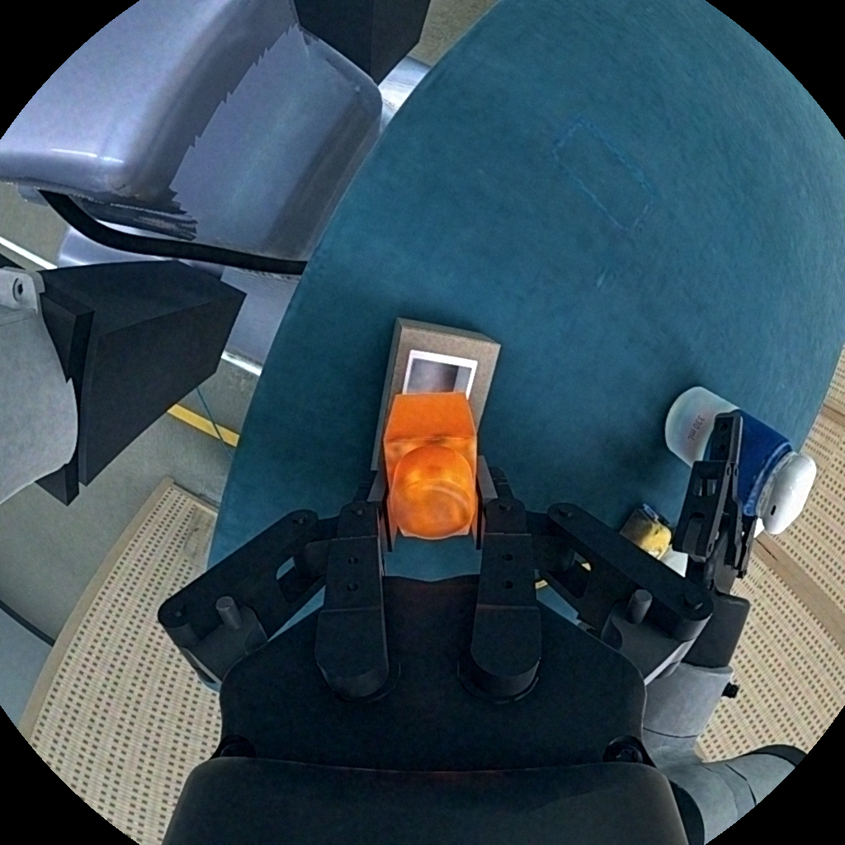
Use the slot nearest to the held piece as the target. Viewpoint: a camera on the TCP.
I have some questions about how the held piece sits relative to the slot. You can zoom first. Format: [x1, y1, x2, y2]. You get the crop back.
[250, 260, 600, 610]
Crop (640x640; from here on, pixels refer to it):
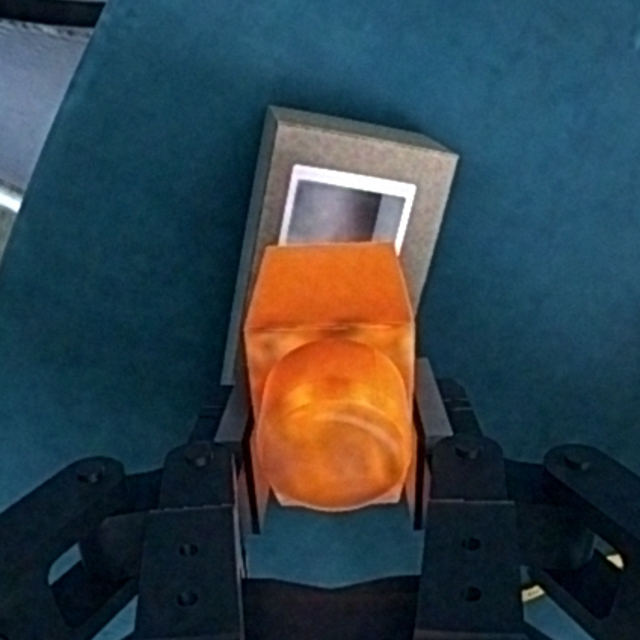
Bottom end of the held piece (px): (335, 358)
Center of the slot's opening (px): (329, 293)
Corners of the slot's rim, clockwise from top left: (298, 178), (407, 197), (356, 391), (258, 382)
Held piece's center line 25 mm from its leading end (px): (335, 417)
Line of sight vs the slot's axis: 25.9°
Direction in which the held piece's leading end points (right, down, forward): [0.03, -0.42, 0.91]
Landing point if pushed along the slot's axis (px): (319, 312)
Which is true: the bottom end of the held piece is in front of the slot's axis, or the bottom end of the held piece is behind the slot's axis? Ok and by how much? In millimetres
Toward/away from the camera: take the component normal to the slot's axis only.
Behind, 5 mm
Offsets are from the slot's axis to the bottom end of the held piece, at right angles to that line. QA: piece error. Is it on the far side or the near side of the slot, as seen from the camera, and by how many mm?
Far side, 5 mm
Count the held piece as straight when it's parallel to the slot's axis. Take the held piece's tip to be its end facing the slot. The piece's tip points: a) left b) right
b
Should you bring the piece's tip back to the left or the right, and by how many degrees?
The left, 9.4°
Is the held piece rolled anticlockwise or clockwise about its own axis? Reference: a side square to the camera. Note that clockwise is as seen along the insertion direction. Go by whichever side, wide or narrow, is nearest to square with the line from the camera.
Anticlockwise
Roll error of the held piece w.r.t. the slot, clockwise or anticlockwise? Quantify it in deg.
Anticlockwise, 14.5°
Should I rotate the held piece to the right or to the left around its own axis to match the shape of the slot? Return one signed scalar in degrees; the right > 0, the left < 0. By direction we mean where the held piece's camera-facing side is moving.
14.5
